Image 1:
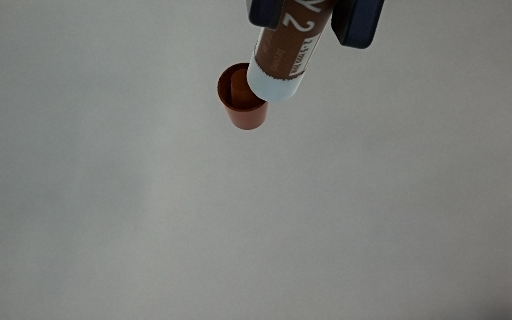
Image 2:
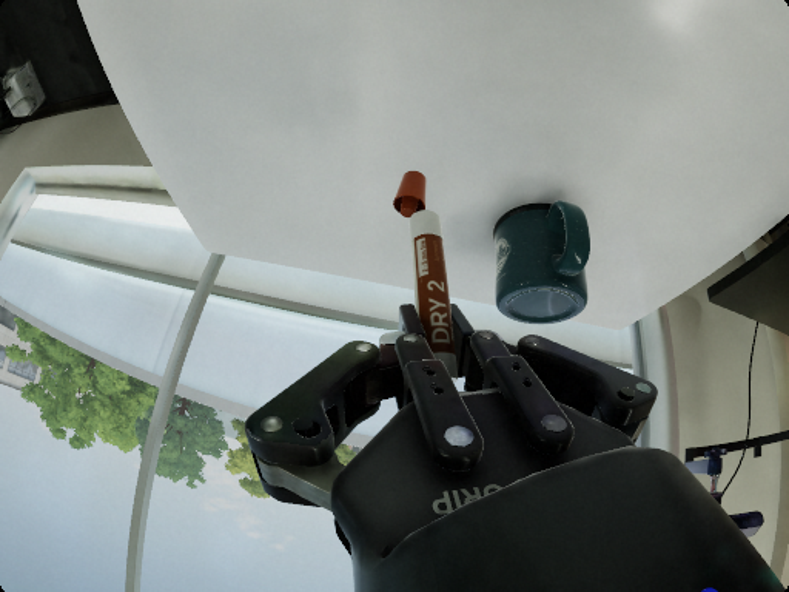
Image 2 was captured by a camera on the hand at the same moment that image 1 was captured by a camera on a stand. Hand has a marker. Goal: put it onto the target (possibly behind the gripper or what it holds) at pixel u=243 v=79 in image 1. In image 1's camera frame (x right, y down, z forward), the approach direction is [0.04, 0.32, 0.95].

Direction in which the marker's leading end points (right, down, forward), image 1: [-0.16, 0.34, 0.93]
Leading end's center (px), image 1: (272, 79)
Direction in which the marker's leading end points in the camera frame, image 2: [-0.03, -0.88, 0.47]
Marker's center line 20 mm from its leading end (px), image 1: (284, 49)
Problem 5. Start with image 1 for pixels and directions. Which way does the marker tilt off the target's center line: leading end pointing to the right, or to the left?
Left
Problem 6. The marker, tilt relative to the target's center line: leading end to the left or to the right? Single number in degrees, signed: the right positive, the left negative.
-12
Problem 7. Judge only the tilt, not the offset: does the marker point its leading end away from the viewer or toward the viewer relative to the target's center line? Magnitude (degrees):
1 degree toward
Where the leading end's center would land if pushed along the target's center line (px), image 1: (272, 82)
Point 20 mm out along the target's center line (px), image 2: (402, 241)
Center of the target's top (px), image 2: (407, 213)
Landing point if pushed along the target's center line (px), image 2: (425, 216)
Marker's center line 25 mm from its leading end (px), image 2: (428, 256)
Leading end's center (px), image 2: (424, 219)
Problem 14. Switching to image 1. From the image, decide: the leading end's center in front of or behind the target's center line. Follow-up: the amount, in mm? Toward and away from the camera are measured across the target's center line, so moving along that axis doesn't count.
2.0 mm in front
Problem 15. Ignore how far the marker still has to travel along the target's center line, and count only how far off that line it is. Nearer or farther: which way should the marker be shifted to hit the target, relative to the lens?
Farther
